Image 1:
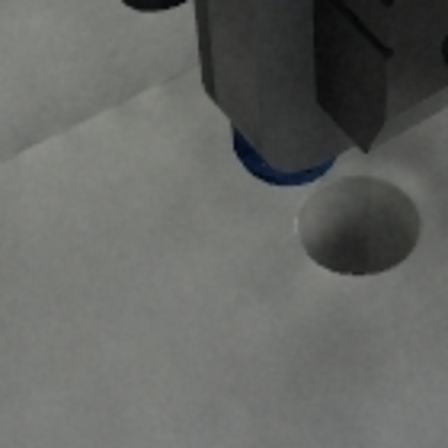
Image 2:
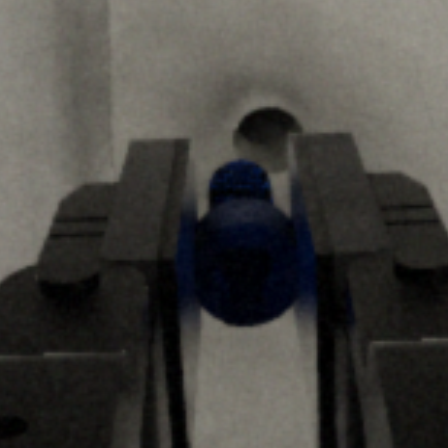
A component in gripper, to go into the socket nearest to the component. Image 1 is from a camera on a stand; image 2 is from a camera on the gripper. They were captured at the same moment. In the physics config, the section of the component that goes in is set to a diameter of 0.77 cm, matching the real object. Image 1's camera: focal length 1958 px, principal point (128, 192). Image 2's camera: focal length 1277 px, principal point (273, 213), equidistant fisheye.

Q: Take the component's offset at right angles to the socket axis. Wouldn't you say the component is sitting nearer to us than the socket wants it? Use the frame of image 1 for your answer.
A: No
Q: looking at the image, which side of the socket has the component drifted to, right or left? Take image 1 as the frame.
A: left
